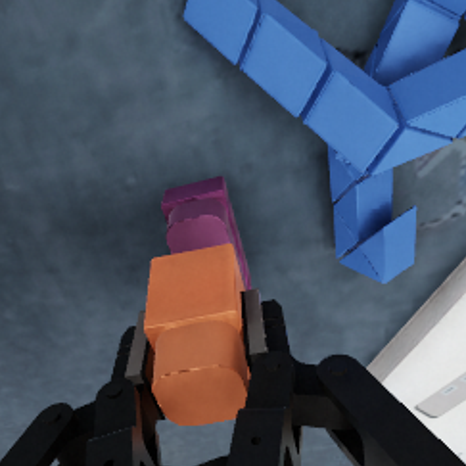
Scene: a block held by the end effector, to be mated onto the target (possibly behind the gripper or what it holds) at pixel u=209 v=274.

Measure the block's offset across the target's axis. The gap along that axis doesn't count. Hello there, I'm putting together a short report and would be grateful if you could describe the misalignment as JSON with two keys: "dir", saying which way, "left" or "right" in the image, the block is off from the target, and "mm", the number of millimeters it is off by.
{"dir": "right", "mm": 1.7}
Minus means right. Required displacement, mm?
1.7 mm
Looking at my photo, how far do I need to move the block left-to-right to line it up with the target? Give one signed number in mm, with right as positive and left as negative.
-1.7 mm
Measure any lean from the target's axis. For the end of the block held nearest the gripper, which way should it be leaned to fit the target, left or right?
left
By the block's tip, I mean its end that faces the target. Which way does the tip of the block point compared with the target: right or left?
Left
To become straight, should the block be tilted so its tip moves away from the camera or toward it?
It should be tilted so its tip moves away from the camera.
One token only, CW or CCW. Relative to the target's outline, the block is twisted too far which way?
CW
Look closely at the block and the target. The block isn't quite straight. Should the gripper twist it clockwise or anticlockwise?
anticlockwise
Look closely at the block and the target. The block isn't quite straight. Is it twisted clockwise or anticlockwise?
clockwise
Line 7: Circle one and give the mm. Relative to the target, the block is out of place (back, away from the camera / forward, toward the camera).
Forward, toward the camera, 5.6 mm
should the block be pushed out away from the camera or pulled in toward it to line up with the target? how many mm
pushed out away from the camera, 5.6 mm
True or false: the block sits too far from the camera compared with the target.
False
